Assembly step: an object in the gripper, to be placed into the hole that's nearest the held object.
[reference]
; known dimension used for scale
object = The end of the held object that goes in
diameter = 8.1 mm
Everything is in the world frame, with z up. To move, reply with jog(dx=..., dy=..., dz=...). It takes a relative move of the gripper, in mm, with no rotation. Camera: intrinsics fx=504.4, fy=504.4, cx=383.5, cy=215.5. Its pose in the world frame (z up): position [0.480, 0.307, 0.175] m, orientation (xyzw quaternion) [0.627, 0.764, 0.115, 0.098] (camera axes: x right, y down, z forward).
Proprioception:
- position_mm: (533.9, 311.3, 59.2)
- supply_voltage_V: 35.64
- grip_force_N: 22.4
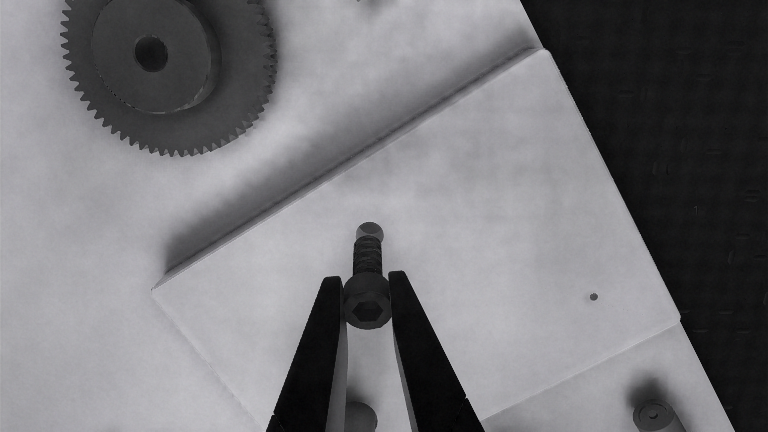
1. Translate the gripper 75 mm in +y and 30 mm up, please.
jog(dx=0.0, dy=75.0, dz=30.0)
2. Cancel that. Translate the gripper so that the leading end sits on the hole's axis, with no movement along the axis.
jog(dx=2.2, dy=0.5, dz=0.0)
